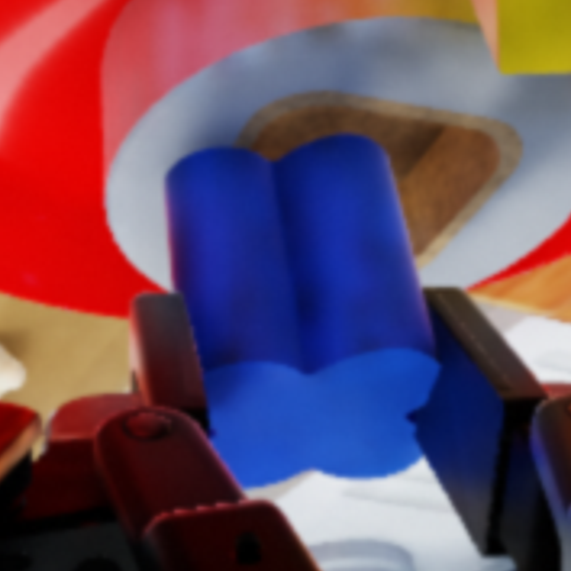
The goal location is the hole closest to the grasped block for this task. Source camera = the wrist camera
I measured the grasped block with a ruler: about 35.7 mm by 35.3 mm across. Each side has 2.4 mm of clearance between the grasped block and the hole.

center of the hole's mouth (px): [347, 197]
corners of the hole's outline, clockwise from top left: [282, 94], [525, 138], [400, 279], [189, 249]
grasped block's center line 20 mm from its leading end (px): [291, 315]
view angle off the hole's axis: 54°
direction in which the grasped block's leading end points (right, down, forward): [-0.03, -0.78, 0.63]
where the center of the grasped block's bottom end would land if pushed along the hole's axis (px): [274, 207]
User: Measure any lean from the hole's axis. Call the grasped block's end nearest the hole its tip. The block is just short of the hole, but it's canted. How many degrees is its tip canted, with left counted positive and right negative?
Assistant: +2°
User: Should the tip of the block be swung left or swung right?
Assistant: It should be swung right.
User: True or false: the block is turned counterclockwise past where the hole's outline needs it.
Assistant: True
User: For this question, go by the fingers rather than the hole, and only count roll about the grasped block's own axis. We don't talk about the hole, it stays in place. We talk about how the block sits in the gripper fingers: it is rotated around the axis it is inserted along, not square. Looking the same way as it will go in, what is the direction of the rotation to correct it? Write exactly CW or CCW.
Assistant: CW
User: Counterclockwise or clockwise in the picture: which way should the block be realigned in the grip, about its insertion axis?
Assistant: clockwise
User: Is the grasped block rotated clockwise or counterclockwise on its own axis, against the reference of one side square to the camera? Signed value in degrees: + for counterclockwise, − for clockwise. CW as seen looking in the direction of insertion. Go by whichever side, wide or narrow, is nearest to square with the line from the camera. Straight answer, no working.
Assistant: -6
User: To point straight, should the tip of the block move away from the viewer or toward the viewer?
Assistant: toward
